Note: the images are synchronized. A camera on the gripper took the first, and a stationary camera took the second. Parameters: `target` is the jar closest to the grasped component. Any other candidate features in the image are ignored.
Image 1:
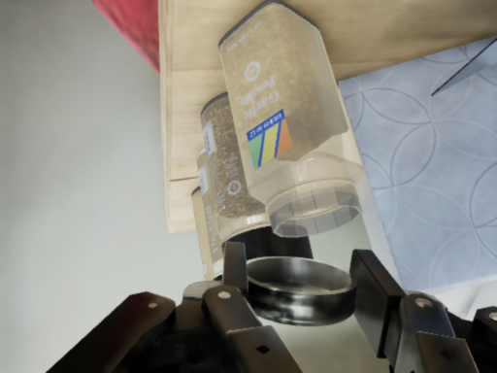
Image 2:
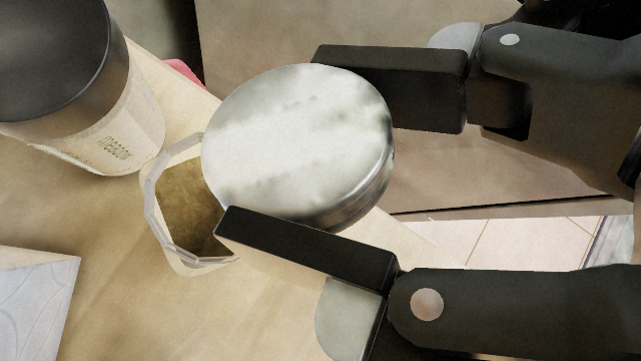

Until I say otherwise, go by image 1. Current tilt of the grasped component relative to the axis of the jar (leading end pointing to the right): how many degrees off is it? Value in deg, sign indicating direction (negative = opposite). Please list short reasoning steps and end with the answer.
Leading end at (297, 272)
10 mm back along its center line: (295, 299)
If it were straight, that would be at (303, 300)
The difference has a component of 8.7 px to the left
At about 2.74 px/mm, that's 8.7 / 2.74 = 3.2 mm
Its back end leans asin(3.2 / 10) = 19° that way, so its leading end points to the right
Answer: +19

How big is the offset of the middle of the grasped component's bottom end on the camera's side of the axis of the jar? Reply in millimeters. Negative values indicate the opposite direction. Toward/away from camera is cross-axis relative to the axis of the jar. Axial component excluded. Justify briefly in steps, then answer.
Leading end at (297, 272), jar at (317, 222)
Gap along the axis ≈ 22.3 mm
Pushed straight on, it lands at (284, 216)
Its miss has a component of 13.5 px nearer to the camera
Scale that way ≈ 0.72 px/mm
Offset = 13.5 / 0.72 = 18.8 mm
Answer: +18.8

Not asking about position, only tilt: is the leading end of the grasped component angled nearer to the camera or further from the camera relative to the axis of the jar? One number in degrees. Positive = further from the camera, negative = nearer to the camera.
-28

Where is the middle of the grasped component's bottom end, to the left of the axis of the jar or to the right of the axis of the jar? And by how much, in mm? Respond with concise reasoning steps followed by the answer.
Leading end at (297, 272), jar at (317, 222)
Gap along the axis ≈ 22.3 mm
Pushed straight on, it lands at (284, 216)
Its miss has a component of 30.2 px to the left
Scale that way ≈ 2.49 px/mm
Offset = 30.2 / 2.49 = 12.1 mm
Answer: Left, 12.1 mm
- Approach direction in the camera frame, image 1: [-0.18, -0.91, 0.38]
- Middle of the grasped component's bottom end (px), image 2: (302, 158)
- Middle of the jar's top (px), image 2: (215, 196)
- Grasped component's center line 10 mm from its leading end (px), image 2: (293, 133)
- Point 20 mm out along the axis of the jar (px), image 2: (212, 189)
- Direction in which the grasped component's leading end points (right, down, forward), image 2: [0.16, 0.51, 0.84]
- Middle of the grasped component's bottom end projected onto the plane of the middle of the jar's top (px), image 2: (289, 171)

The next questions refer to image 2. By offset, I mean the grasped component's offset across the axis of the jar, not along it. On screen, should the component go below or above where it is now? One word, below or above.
below

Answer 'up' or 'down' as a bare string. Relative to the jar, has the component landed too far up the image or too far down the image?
up
